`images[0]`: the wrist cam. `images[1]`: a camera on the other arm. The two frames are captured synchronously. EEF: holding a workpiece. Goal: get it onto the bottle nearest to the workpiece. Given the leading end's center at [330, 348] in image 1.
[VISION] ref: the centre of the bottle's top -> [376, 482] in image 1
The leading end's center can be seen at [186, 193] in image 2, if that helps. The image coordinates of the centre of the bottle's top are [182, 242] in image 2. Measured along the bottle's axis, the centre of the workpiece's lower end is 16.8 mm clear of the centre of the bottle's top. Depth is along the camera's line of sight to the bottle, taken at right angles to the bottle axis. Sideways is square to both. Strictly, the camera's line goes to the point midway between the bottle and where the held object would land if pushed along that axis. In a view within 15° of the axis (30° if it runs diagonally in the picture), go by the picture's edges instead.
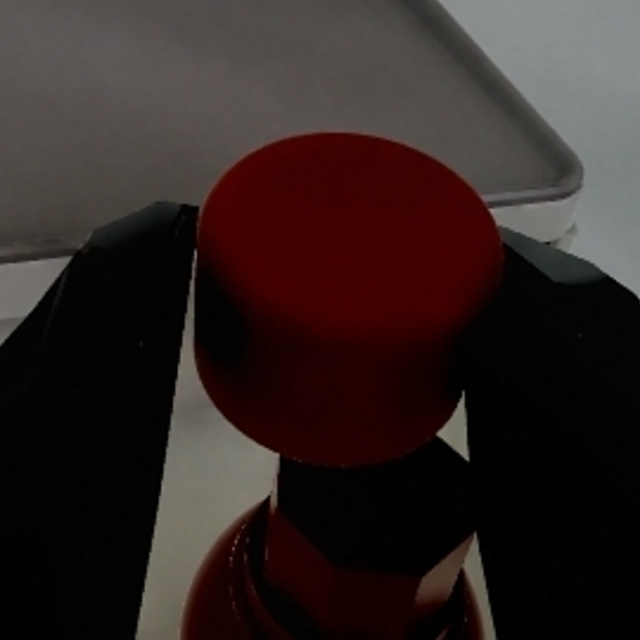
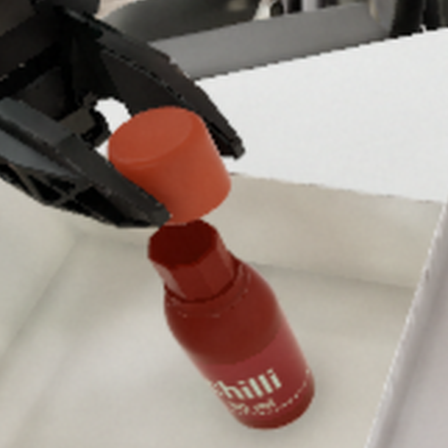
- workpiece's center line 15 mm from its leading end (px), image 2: [161, 150]
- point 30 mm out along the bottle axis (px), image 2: [137, 167]
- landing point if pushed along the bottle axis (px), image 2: [208, 233]
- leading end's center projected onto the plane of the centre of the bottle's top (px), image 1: [310, 444]
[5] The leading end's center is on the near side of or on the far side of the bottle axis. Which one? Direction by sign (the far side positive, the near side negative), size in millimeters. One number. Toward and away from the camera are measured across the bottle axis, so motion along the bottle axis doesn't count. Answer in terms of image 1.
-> 2.9
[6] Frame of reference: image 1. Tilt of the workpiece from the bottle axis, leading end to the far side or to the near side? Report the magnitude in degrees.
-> far side, 6°
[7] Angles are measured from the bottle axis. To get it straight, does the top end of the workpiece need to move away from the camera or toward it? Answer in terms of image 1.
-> Away
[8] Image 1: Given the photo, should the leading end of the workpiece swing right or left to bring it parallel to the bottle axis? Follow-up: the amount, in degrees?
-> 0°
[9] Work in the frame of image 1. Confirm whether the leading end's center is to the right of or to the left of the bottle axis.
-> left
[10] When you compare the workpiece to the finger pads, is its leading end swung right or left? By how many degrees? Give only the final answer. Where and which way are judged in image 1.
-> left, 1°
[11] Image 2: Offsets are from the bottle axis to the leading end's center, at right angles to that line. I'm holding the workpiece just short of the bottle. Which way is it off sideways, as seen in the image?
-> Right.
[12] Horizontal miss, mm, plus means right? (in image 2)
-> 9.2 mm
